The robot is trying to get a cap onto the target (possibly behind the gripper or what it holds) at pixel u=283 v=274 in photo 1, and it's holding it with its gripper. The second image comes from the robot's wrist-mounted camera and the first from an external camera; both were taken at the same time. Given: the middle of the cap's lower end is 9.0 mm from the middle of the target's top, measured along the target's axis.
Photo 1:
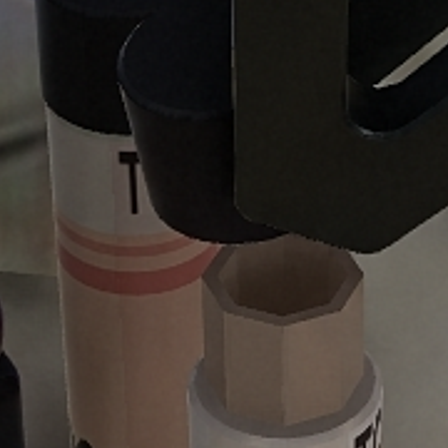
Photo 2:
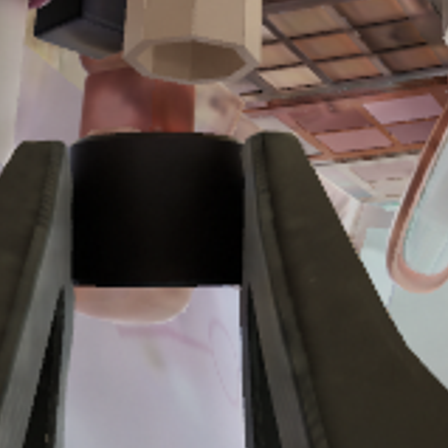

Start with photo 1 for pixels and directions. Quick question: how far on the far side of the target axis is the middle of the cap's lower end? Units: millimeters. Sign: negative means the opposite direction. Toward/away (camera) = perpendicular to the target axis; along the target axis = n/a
3.2
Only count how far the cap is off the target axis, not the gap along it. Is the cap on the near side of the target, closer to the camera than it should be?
No
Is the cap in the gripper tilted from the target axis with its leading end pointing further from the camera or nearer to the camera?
further
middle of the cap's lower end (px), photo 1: [253, 179]
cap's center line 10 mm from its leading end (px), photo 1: [234, 97]
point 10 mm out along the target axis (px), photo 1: [281, 190]
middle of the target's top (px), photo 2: [191, 61]
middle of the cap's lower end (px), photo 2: [157, 143]
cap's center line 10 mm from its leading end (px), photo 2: [157, 232]
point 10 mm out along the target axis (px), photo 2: [186, 147]
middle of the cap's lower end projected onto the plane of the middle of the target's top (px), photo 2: [162, 68]
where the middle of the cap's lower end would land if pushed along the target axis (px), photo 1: [255, 254]
